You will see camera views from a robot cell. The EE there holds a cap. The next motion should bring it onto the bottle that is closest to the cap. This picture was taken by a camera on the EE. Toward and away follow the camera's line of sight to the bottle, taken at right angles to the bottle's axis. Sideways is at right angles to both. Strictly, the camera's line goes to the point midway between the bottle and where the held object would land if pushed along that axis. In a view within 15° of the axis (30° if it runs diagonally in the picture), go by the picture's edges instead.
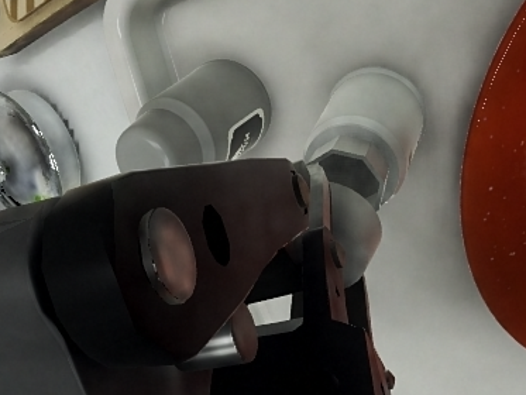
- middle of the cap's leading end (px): [328, 225]
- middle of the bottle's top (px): [342, 187]
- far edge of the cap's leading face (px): [312, 258]
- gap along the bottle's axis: 10 mm
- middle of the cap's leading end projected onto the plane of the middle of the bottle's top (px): [336, 209]
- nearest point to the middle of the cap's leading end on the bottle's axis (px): [335, 203]

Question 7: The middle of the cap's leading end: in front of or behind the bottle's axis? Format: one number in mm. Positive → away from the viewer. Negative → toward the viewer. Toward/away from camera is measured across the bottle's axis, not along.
8

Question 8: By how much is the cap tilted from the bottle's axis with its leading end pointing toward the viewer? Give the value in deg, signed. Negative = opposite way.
6
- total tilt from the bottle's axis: 6°
